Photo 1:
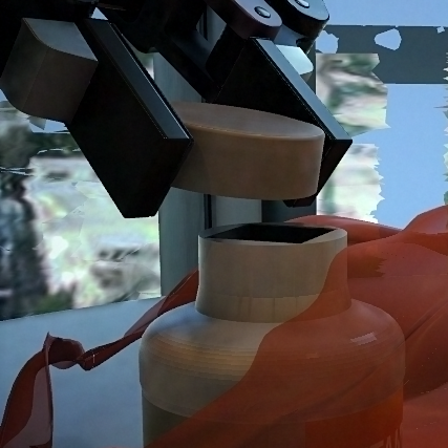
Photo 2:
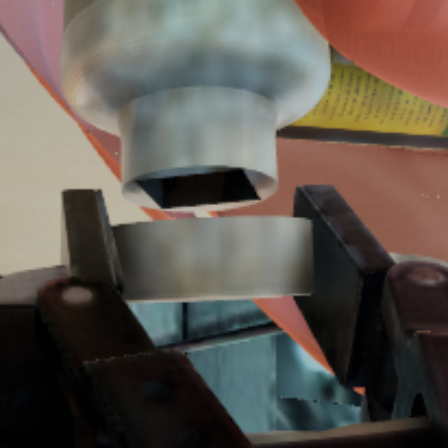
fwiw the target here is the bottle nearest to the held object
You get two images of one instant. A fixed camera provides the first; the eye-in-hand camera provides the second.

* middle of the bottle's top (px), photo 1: (273,232)
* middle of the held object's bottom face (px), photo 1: (225,176)
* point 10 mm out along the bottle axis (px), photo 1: (273,185)
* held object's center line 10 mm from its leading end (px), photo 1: (231,131)
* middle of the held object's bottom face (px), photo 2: (202,228)
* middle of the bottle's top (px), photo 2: (200,190)
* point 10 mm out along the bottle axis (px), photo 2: (201,240)
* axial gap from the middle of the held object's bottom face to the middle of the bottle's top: 0.0110 m
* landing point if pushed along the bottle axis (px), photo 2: (201,170)
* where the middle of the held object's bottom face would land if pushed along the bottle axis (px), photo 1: (226,227)

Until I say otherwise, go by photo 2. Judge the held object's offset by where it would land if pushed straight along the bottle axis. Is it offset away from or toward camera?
Toward

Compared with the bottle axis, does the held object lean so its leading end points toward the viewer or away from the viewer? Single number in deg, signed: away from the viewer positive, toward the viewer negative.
-10

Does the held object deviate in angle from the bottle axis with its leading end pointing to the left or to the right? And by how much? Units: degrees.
left, 1°

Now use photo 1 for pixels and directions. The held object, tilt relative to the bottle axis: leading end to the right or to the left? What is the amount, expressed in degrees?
left, 8°

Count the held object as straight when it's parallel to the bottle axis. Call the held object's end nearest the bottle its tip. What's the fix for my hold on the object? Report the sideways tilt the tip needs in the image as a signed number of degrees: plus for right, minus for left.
8°

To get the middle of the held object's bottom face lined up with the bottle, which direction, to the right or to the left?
right

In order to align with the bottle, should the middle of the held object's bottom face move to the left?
no

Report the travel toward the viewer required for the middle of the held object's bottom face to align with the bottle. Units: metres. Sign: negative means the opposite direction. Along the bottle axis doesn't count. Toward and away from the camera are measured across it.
0.0082

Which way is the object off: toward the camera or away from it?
Away from the camera, 8.2 mm.
